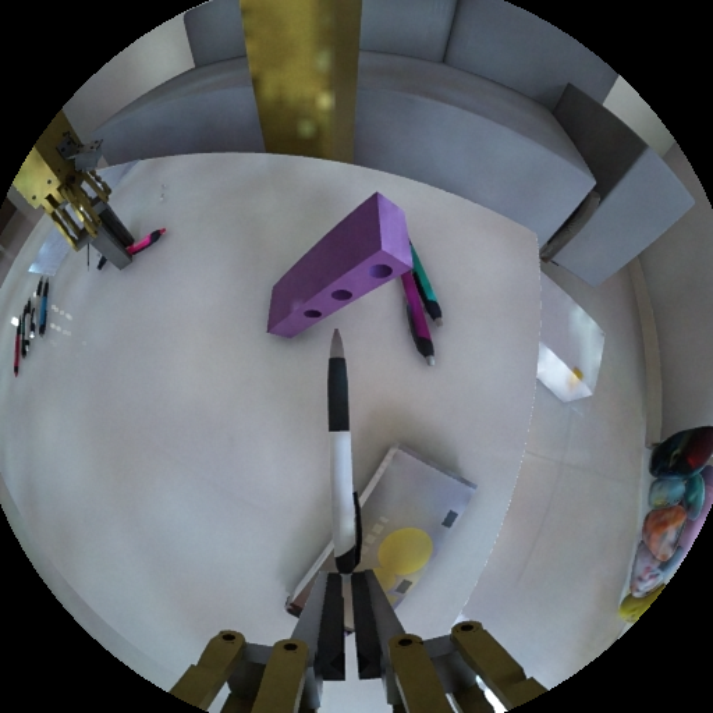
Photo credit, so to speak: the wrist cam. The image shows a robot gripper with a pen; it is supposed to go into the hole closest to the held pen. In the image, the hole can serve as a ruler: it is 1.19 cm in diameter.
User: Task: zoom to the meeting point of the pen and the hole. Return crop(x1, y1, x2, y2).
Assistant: crop(280, 260, 420, 400)
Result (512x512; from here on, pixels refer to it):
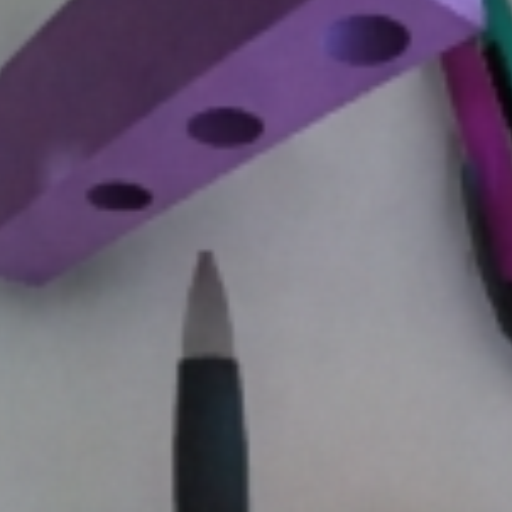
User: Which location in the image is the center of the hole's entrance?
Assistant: (224, 128)
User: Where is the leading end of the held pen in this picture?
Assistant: (206, 252)
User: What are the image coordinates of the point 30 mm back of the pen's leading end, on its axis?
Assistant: (210, 450)
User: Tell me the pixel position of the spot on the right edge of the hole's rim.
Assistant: (264, 129)
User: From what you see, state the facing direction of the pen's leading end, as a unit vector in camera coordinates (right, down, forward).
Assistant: [-0.04, -0.95, 0.30]
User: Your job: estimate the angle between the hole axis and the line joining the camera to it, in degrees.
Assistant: 60°
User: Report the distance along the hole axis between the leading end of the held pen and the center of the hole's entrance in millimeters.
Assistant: 18.6 mm
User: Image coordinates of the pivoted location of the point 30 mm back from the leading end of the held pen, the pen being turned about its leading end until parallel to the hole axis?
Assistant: (203, 450)
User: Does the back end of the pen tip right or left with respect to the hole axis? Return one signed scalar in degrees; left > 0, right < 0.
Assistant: -2
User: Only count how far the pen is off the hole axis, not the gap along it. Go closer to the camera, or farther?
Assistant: Closer.
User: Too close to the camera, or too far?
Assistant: Too far.
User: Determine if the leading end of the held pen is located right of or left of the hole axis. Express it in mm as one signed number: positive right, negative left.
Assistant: -2.5
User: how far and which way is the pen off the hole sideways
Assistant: 2.5 mm left
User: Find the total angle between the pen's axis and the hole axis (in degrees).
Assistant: 2°
